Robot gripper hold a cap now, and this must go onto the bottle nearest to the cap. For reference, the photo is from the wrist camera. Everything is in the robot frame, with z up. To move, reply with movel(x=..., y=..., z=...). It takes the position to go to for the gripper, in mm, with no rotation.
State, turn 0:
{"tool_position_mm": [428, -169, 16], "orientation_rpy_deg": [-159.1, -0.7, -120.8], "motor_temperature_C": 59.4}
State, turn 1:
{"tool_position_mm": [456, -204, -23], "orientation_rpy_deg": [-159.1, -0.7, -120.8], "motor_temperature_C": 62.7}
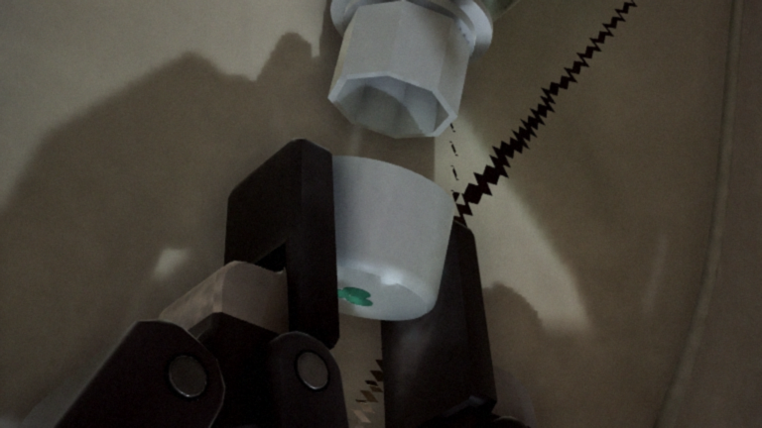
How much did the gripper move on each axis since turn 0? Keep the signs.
[28, -35, -39]

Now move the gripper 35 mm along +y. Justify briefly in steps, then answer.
Now at [456, -204, -23]
Move by [0, 35, 0]
x: 456 + 0 = 456
y: -204 + 35 = -169
z: -23 + 0 = -23
Final answer: movel(x=456, y=-169, z=-23)

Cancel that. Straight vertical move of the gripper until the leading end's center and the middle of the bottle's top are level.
movel(x=456, y=-204, z=-40)
